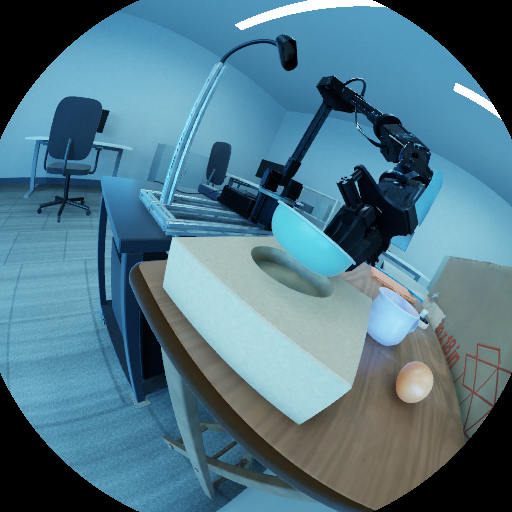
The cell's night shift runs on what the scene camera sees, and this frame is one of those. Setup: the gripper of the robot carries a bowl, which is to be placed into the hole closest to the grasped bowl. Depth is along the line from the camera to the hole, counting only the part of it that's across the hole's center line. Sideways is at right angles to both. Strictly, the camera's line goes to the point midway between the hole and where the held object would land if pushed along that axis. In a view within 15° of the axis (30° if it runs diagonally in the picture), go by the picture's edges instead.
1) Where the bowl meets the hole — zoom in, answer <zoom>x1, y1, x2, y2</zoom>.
<zoom>200, 190, 380, 370</zoom>
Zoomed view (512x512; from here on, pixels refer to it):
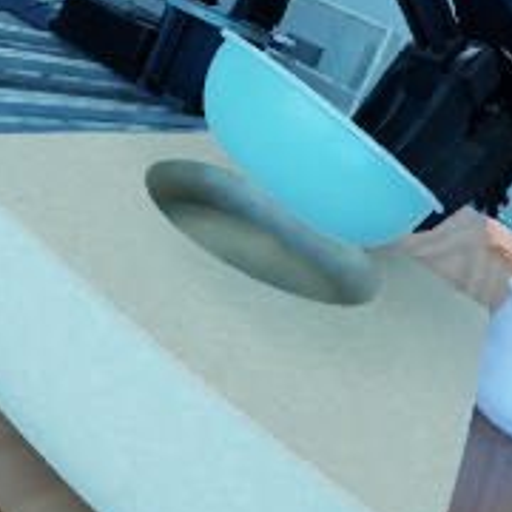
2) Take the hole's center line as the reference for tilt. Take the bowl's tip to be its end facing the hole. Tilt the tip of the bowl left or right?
Right
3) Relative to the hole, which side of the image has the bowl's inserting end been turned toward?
Left
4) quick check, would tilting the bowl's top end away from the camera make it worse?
yes
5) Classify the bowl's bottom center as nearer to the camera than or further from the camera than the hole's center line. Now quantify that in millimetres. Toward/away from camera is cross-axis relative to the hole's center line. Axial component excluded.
Hard to tell from this view: somewhere between 5 mm nearer and 5 mm further. I'd look again from closer, or from another side.
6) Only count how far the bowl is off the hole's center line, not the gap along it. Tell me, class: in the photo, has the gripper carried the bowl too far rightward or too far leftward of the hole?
It has carried it too far leftward.
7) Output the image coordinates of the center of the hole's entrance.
(267,223)
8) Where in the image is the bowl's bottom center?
(277,188)
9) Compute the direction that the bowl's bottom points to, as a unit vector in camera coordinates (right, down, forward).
[-0.59, 0.76, 0.26]
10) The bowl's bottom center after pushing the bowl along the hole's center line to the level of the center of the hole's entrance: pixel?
(263,217)
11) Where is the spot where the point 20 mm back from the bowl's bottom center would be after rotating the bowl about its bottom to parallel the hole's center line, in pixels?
(311,120)
